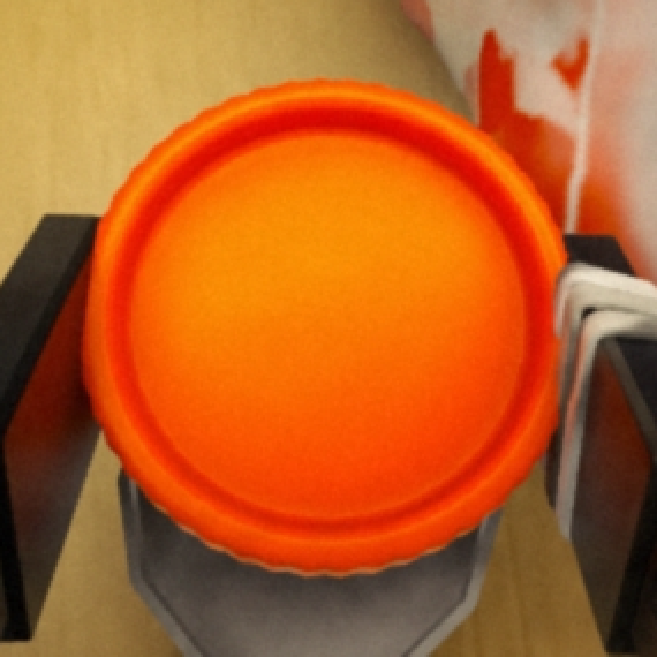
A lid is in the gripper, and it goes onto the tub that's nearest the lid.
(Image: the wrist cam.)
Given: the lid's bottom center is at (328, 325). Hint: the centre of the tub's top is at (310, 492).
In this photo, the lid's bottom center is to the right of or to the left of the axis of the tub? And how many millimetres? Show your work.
Bottom at (328, 325), tub at (310, 492)
Gap along the axis ≈ 14.3 mm
Pushed straight on, it lands at (327, 348)
Its miss has a component of 15.6 px to the right
Scale that way ≈ 8.29 px/mm
Offset = 15.6 / 8.29 = 1.9 mm
Final answer: Right, 1.9 mm

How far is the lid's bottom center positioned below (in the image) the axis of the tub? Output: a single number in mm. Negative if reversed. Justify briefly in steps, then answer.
Bottom at (328, 325), tub at (310, 492)
Gap along the axis ≈ 14.3 mm
Pushed straight on, it lands at (327, 348)
Its miss has a component of 144.2 px toward the top of the picture
Scale that way ≈ 8.43 px/mm
Offset = 144.2 / 8.43 = 17.1 mm
Final answer: -17.1

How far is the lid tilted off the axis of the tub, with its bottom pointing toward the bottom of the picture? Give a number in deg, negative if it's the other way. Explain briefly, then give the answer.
Bottom at (328, 325)
10 mm back along its center line: (330, 303)
If it were straight, that would be at (329, 305)
The difference has a component of 2.1 px toward the top of the picture
At about 9.84 px/mm, that's 2.1 / 9.84 = 0.2 mm
Its top leans asin(0.2 / 10) = 1° that way, so its bottom points toward the bottom of the picture
Final answer: 1
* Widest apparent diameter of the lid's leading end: 474 px
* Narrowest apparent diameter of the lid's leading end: 465 px
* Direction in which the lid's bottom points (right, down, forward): [-0.04, 0.33, 0.94]
